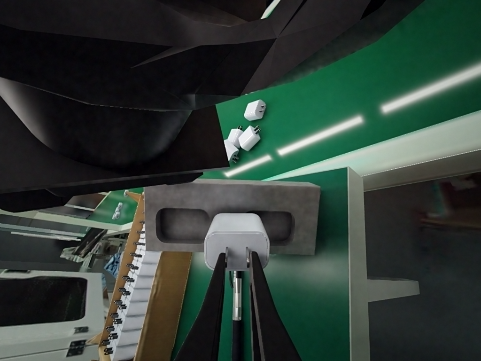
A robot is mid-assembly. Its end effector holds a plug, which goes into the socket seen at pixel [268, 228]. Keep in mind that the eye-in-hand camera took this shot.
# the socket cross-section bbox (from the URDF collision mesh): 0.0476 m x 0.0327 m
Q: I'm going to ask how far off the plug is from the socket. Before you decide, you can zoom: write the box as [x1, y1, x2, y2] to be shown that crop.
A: [160, 140, 340, 320]
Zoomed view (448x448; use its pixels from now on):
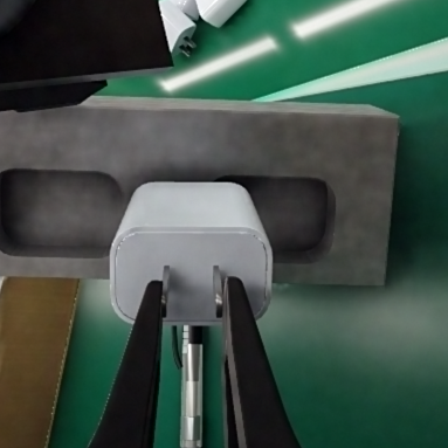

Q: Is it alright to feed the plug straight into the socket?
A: Not yet. Shift the plug 27 mm right and 8 mm away from the camera. Then push it straight in.

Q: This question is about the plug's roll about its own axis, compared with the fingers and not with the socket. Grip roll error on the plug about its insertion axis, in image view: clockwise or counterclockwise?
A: counterclockwise

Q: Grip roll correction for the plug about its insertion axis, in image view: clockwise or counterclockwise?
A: clockwise
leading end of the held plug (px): (191, 219)
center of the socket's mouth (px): (269, 220)
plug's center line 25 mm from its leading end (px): (191, 249)
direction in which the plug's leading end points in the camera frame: [-0.02, -0.10, 1.00]
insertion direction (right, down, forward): [-0.01, -0.12, 0.99]
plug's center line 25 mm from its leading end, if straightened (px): (190, 251)
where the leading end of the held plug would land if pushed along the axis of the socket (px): (191, 213)
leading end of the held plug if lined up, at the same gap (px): (271, 226)
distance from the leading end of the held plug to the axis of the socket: 28 mm
